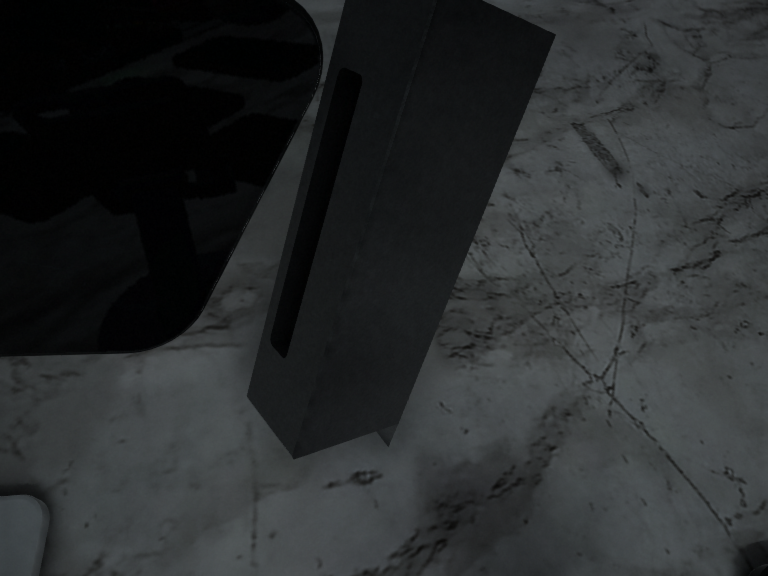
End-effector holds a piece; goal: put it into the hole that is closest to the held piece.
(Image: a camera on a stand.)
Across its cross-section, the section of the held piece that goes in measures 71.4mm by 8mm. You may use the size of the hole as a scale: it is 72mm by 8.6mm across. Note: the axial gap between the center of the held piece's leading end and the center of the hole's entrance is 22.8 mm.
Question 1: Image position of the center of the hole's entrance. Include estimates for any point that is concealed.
x=310, y=226
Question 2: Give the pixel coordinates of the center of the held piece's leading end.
x=248, y=202
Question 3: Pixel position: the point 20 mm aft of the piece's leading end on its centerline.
x=147, y=180
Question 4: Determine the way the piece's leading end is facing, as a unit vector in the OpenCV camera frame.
[0.63, 0.07, 0.77]
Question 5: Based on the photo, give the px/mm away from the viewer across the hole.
2.5
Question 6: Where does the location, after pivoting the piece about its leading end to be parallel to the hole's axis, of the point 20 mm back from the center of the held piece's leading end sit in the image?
x=140, y=199
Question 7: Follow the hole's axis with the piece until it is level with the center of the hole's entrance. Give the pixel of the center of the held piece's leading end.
x=341, y=206
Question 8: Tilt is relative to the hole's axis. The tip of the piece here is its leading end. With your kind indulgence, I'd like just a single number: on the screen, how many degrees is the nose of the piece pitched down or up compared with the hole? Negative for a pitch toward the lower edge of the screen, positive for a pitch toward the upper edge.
-9°
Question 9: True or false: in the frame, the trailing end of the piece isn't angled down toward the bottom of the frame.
True
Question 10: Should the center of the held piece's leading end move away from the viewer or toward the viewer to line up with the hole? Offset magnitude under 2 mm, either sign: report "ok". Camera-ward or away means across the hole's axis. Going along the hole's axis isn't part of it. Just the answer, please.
Away
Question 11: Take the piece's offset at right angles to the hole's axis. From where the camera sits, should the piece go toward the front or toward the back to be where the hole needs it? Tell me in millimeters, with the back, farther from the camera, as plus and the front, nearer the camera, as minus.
+11.5 mm
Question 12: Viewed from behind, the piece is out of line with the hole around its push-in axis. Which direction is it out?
Clockwise
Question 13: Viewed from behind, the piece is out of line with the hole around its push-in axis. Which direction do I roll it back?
Counterclockwise
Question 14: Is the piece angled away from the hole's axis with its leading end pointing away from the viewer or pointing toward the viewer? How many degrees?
7° away
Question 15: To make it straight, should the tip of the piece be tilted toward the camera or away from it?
The tip should be tilted 7° toward the camera.
